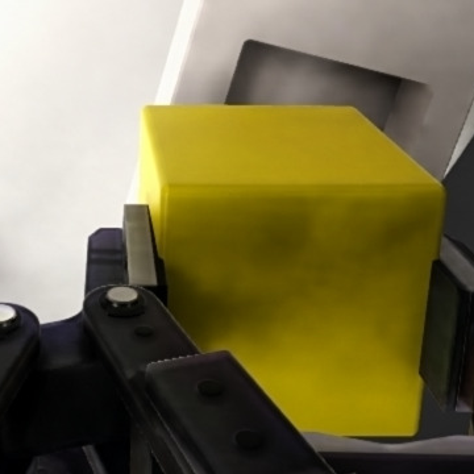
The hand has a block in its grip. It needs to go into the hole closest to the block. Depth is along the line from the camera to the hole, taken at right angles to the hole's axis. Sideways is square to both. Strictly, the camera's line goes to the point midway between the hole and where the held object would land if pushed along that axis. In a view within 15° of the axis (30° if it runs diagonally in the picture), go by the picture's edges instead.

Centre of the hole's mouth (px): (309,154)
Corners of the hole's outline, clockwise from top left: (244,37), (436,86), (369,264), (188,219)

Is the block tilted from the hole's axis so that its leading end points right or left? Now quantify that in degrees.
Left, 1 deg

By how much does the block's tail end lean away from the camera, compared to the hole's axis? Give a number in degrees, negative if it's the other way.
0

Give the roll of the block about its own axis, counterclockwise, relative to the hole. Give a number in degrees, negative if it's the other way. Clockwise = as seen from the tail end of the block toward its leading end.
14

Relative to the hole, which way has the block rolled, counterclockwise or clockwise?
Counterclockwise
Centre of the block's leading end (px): (242,206)
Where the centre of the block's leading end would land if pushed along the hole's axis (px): (229,175)
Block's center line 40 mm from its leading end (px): (280,290)
